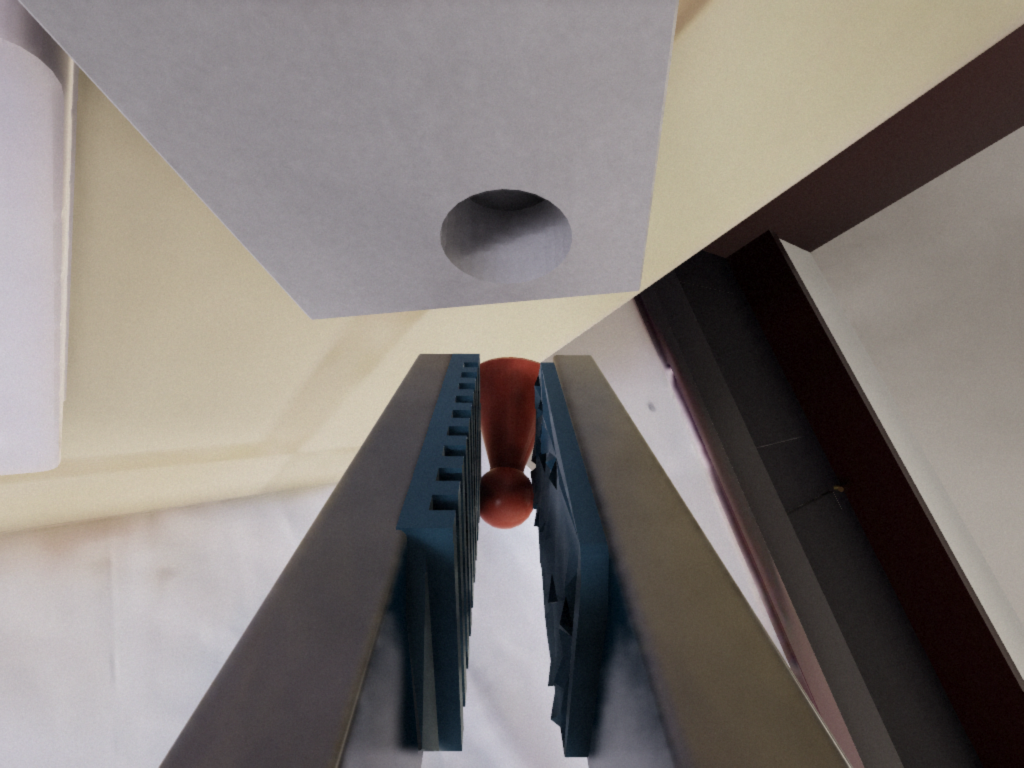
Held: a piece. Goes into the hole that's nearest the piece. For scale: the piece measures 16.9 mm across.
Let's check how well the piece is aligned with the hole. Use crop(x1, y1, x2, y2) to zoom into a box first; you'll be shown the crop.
crop(270, 70, 880, 680)
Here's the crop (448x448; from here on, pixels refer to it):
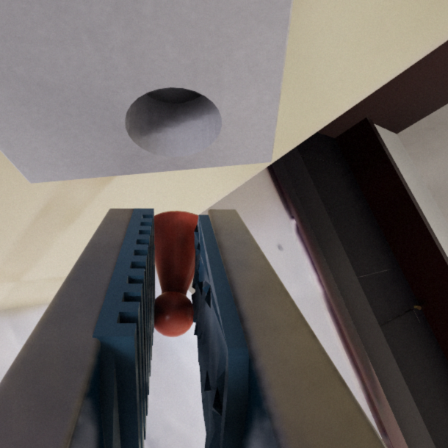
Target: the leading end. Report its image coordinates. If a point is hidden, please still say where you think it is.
(179, 228)
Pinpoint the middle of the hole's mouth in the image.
(173, 126)
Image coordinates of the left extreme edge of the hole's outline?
(125, 126)
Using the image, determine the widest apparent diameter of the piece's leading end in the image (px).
68
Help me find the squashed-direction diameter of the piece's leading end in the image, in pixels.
34
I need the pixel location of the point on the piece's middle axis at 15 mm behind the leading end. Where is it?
(174, 285)
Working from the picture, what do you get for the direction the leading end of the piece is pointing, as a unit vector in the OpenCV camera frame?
[0.07, -0.87, 0.49]
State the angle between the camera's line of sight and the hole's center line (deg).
47
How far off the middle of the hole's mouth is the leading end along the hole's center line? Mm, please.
9.2 mm
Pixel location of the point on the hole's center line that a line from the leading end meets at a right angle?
(173, 164)
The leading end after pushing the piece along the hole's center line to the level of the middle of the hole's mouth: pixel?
(179, 196)
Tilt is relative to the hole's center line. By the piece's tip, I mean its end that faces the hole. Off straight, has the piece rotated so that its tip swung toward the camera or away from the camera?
Away from the camera
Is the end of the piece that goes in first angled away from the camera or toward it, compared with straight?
away
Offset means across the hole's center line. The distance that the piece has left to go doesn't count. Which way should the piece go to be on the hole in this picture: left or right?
left
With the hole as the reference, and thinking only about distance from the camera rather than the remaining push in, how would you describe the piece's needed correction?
Closer to the camera
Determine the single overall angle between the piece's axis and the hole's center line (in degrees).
5
